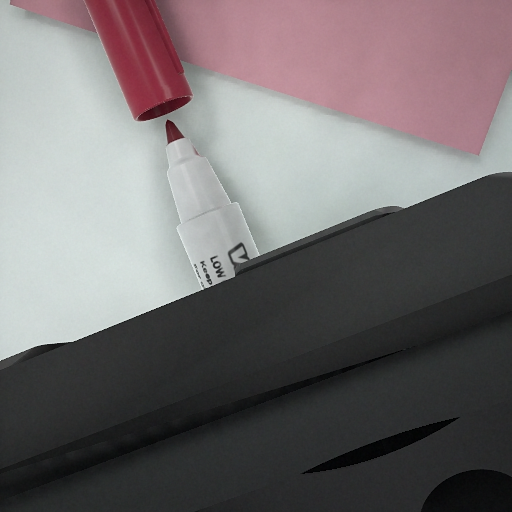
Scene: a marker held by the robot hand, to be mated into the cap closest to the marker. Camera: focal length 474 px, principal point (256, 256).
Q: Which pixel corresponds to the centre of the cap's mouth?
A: (164, 109)
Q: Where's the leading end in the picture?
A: (167, 119)
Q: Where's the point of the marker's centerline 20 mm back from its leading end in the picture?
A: (198, 195)
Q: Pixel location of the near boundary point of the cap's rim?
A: (162, 103)
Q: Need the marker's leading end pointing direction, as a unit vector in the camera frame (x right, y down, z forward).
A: [-0.38, -0.92, -0.05]
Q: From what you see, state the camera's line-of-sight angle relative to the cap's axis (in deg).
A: 79
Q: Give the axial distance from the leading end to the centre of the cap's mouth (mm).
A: 2.4
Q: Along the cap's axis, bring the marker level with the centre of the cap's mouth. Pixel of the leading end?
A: (163, 109)
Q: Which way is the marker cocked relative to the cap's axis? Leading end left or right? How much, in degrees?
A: 1° right
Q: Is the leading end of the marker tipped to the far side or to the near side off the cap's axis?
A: Far side
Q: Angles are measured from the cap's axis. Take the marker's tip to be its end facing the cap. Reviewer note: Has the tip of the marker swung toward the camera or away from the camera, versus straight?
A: The tip has swung 6° away from the camera.
